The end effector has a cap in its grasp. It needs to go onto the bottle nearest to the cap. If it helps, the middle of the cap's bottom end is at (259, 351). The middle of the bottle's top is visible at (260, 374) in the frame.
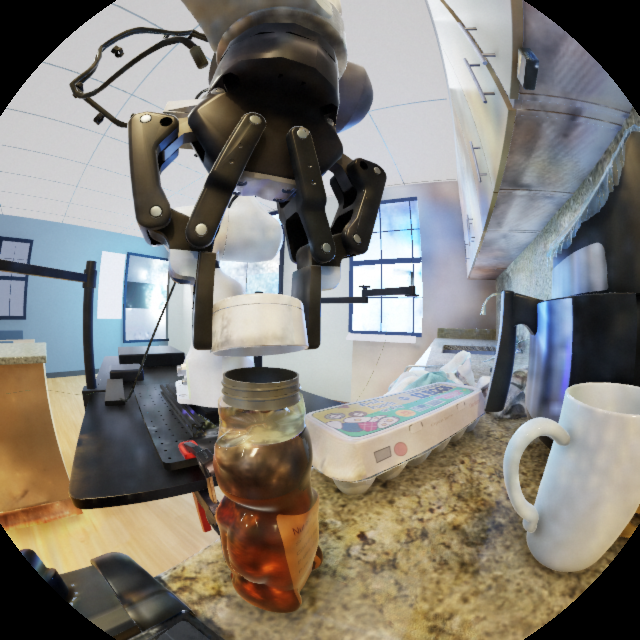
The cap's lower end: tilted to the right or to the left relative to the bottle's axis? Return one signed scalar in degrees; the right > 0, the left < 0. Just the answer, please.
4.0

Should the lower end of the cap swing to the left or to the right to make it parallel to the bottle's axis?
Left

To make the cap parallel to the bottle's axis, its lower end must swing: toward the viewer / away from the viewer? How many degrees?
Away, 13.2°

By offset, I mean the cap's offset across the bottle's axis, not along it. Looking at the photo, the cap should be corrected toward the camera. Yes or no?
No
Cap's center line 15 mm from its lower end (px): (257, 316)
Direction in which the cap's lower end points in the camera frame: [0.10, 0.97, -0.20]
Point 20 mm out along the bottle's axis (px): (260, 327)
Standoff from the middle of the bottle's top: 10.1 mm
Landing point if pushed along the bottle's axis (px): (259, 375)
